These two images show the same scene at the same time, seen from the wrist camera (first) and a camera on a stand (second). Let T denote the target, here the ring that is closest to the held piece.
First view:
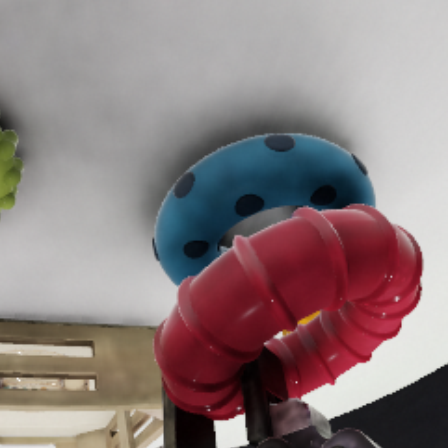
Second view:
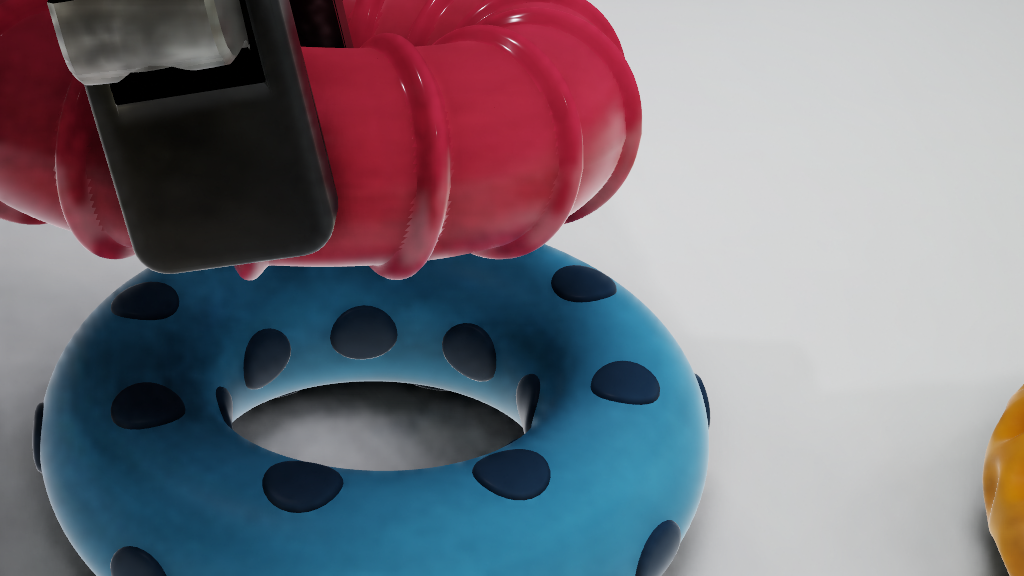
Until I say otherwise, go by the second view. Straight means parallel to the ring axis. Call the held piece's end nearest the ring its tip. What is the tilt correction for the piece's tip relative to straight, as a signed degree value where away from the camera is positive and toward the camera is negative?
+11°

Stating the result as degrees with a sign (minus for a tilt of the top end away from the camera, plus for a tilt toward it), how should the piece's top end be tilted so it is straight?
+11°

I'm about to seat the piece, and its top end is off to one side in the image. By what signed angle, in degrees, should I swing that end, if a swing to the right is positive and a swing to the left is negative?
-3°

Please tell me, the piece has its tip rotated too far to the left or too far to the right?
Too far to the left.

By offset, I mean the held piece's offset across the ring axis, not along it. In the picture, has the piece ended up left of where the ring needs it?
Yes

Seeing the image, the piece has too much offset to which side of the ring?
The left

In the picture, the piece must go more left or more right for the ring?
More right
